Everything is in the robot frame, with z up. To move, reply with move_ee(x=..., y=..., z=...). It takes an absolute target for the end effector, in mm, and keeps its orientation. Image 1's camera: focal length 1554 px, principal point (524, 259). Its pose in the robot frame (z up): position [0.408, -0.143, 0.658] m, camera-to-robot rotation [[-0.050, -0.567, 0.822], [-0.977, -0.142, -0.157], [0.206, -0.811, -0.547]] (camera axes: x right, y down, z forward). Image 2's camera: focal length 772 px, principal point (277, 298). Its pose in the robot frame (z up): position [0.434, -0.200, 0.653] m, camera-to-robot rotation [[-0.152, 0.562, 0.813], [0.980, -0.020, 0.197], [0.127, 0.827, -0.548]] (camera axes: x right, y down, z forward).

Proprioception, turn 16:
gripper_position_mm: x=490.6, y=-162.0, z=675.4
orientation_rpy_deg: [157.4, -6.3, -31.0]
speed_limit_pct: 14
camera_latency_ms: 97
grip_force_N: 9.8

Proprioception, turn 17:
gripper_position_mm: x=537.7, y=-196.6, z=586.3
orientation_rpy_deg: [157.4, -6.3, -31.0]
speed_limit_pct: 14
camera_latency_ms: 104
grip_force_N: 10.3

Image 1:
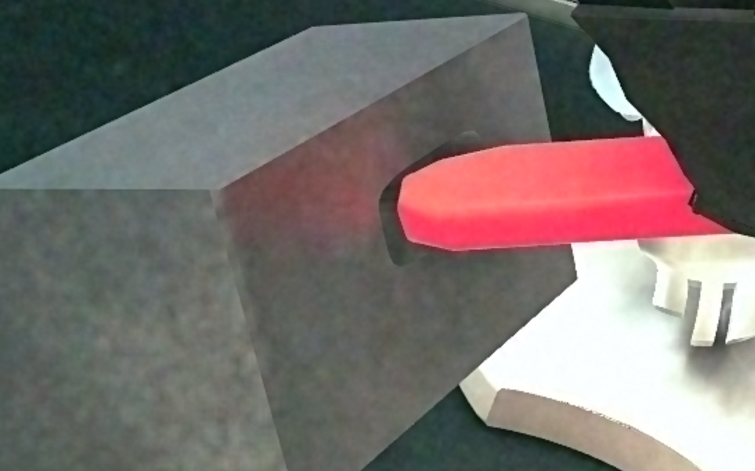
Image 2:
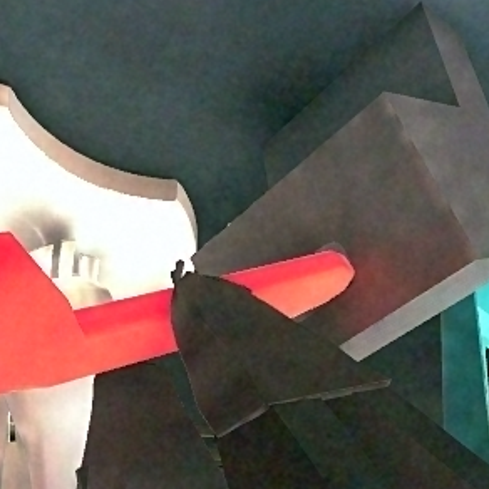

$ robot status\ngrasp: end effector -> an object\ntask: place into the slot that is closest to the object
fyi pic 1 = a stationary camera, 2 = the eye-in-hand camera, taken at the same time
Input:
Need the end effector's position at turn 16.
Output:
x=490.6, y=-162.0, z=675.4

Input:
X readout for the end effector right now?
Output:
537.7

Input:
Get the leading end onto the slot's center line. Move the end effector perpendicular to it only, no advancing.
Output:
move_ee(x=543.1, y=-201.5, z=583.8)
